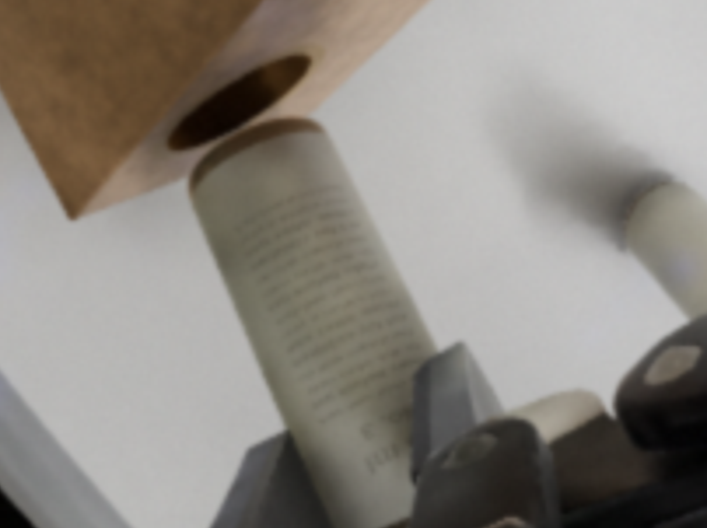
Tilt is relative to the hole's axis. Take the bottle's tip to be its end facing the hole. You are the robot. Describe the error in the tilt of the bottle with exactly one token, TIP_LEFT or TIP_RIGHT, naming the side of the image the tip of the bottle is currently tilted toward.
TIP_RIGHT
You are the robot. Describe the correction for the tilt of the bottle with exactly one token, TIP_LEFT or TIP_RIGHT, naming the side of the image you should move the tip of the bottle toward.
TIP_LEFT
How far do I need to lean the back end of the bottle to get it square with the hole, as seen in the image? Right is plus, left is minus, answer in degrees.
6.2°
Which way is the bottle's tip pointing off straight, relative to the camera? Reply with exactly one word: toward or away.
away
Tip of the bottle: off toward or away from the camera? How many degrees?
Away, 14.0°
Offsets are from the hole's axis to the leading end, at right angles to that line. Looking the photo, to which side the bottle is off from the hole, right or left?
Left
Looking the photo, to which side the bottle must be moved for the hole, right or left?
Right
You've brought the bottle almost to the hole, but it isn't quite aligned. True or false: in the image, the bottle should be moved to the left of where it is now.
False
